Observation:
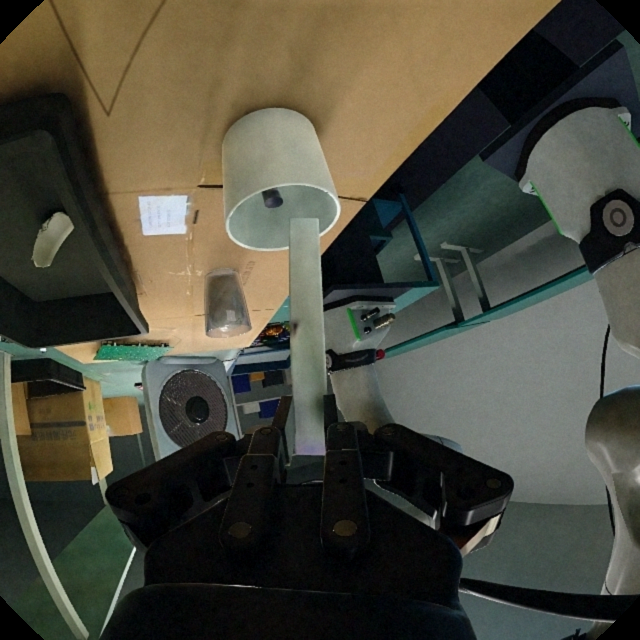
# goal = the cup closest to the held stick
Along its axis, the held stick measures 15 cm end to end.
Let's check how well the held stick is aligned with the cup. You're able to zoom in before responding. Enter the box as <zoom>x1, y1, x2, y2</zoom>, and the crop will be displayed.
<zoom>170, 110, 420, 360</zoom>
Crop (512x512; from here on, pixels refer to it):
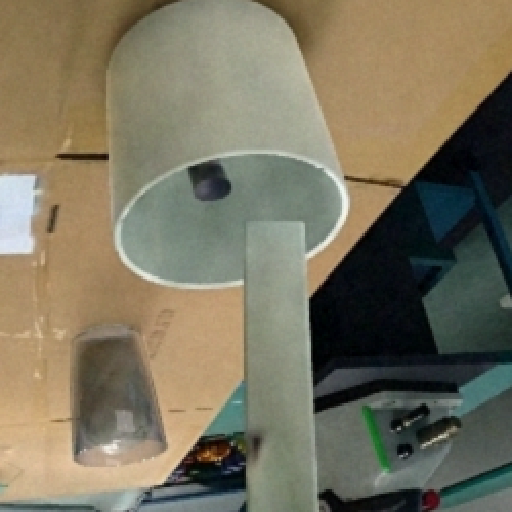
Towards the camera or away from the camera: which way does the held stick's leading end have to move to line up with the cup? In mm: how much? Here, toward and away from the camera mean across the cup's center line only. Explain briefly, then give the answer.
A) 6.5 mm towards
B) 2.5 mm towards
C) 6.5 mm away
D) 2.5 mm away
Leading end at (273, 223), cup at (233, 230)
Gap along the axis ≈ 5.1 mm
Pushed straight in, it lands at (270, 211)
Its miss has a component of 10.6 px towards the camera
Scale that way ≈ 1.62 px/mm
Offset = 10.6 / 1.62 = 6.5 mm
Answer: C
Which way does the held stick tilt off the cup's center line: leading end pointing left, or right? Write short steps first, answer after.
Leading end at (273, 223)
50 mm back along its center line: (275, 362)
If it were straight, that would be at (305, 359)
The difference has a component of 29.4 px left
At about 3.33 px/mm, that's 29.4 / 3.33 = 8.8 mm
Its back end leans asin(8.8 / 50) = 10° that way, so its leading end points right
Answer: right
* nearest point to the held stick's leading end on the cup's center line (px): (235, 242)
